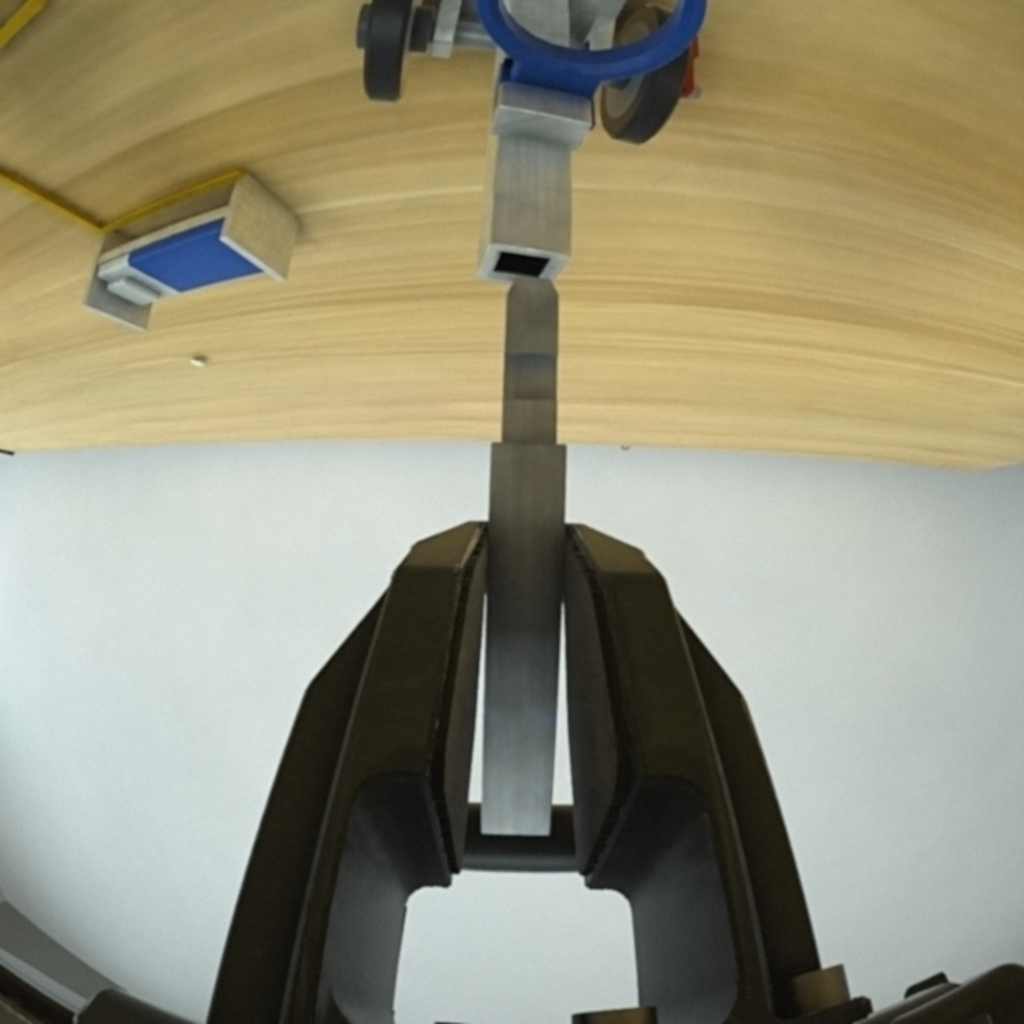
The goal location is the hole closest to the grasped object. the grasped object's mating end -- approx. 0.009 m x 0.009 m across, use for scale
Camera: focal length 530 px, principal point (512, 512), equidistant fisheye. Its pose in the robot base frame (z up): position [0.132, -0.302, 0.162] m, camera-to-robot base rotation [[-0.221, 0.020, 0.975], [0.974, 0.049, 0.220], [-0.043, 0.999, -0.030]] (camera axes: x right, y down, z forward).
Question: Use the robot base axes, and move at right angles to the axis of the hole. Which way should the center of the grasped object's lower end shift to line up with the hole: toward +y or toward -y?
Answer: -y
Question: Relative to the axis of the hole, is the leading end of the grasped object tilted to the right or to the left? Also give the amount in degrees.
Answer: 1° left
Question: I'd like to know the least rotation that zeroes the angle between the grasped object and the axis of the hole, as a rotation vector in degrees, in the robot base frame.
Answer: [1, 0, 0]
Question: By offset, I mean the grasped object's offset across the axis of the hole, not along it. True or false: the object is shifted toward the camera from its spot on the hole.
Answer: True
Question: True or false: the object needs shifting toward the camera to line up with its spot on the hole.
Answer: False
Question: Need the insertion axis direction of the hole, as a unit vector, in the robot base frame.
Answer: [0.00, 0.00, -1.00]
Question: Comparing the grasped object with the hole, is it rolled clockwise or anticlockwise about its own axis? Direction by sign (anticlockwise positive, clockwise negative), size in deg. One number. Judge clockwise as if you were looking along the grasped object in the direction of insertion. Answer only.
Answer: 13
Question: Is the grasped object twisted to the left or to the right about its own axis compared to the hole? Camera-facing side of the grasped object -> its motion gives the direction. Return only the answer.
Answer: Left
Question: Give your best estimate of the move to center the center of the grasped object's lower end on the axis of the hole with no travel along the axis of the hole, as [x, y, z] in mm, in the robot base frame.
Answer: [3.6, -1.3, 0.0]
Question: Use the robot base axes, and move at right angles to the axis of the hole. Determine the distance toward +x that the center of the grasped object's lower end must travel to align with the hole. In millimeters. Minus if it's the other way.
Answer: 4
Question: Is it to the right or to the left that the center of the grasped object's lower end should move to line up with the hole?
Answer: Left
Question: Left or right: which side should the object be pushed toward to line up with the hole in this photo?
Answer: left
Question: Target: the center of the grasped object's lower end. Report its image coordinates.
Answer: (532, 284)
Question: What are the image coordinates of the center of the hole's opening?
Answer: (521, 268)
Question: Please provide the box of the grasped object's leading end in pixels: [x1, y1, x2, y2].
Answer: [511, 274, 553, 293]
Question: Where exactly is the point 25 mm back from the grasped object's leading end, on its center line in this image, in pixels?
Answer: (528, 417)
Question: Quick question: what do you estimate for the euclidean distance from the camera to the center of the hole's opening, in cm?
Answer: 10.3 cm
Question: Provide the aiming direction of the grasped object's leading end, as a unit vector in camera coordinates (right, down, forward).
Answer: [0.03, -1.00, 0.03]
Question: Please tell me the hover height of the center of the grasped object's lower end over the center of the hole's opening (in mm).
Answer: 5
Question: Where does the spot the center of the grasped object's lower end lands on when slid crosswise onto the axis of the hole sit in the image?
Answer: (520, 291)
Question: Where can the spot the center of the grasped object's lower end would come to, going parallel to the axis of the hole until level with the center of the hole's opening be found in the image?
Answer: (533, 261)
